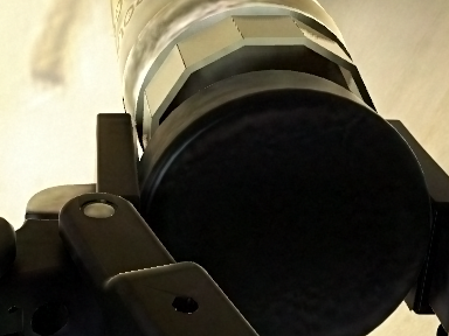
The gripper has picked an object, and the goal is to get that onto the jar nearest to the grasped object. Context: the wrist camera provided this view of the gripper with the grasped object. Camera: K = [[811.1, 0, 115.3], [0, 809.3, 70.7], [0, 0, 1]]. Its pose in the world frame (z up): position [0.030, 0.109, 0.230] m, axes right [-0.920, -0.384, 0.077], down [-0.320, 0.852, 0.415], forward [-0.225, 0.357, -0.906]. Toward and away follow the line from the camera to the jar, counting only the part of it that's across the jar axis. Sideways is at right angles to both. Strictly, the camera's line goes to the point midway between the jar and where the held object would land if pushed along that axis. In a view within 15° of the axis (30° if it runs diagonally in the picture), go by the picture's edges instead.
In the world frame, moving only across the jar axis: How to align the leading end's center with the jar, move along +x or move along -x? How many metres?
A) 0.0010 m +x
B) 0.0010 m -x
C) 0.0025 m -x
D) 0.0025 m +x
D
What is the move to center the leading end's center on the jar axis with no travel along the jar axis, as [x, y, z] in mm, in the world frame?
[2.5, -7.2, 0.0]
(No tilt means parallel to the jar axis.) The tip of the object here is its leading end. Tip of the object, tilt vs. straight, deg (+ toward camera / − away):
-12°
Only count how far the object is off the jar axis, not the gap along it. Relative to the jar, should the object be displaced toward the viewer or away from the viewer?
Toward the viewer
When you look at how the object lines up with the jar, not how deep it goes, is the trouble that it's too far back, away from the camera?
Yes
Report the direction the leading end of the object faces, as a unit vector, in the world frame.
[-0.12, 0.17, -0.98]
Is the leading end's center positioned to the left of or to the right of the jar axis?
left
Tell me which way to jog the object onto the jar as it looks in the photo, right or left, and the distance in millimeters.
Right, 3.7 millimeters
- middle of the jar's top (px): (262, 143)
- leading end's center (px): (266, 199)
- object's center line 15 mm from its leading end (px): (285, 234)
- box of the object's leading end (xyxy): [131, 67, 400, 322]
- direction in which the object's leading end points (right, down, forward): [-0.03, -0.22, 0.97]
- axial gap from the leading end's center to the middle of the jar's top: 0.0071 m
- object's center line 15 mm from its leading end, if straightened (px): (289, 251)
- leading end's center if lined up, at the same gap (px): (272, 163)
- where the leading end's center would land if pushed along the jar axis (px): (257, 178)
